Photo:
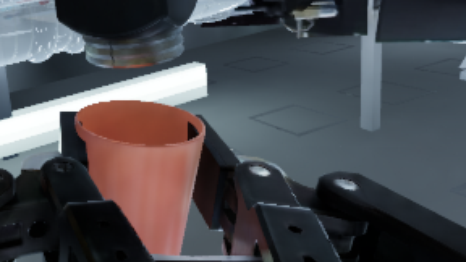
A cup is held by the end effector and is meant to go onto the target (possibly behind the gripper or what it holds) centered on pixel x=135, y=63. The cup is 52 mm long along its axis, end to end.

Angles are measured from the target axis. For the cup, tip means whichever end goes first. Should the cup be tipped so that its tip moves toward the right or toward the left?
Its tip should move toward the left.
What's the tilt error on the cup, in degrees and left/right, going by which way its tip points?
8° right
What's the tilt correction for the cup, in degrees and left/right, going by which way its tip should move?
8° left
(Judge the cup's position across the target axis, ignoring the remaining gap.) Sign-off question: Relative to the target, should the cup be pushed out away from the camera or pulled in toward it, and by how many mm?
Out away from the camera, 5.4 mm
